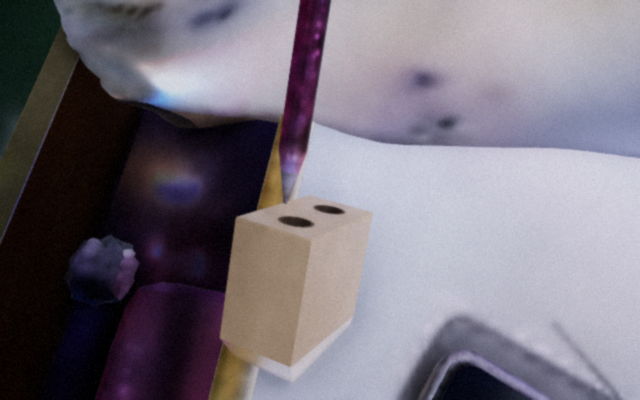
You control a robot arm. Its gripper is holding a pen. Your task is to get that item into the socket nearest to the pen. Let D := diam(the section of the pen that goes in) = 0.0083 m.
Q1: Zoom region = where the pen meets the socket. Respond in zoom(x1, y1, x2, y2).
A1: zoom(240, 130, 380, 270)
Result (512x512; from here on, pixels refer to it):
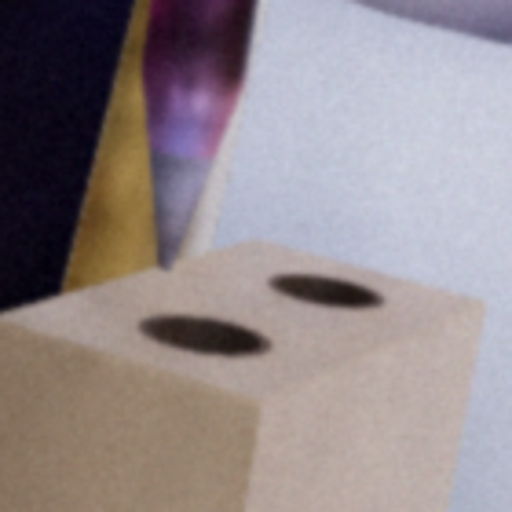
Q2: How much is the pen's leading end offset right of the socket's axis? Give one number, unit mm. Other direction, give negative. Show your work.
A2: Leading end at (164, 269), socket at (205, 335)
Gap along the axis ≈ 4.9 mm
Pushed straight in, it lands at (155, 330)
Its miss has a component of 50.0 px left
Scale that way ≈ 12.97 px/mm
Offset = 50.0 / 12.97 = 3.9 mm
Final answer: -3.9
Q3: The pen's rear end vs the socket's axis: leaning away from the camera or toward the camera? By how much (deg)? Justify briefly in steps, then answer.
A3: If it were straight, the pen would be seen about 76° from end-on
It's seen about 82° from end-on
Its rear end leans 82 - 76 = 6° away from the camera, so its leading end points toward the camera
Final answer: 6° away
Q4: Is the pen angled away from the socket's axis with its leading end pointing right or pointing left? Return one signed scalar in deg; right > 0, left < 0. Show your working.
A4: Leading end at (164, 269)
10 mm back along its center line: (184, 140)
If it were straight, that would be at (184, 142)
The difference has a component of 0.6 px left
At about 13.24 px/mm, that's 0.6 / 13.24 = 0.0 mm
Its rear end leans asin(0.0 / 10) = 0° that way
Final answer: 0
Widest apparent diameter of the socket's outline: 113 px
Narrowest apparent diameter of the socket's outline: 31 px
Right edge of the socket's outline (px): (262, 344)
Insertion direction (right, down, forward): [-0.16, 0.96, 0.23]
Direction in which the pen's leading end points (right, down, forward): [-0.15, 0.98, 0.13]
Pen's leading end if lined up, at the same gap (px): (215, 274)
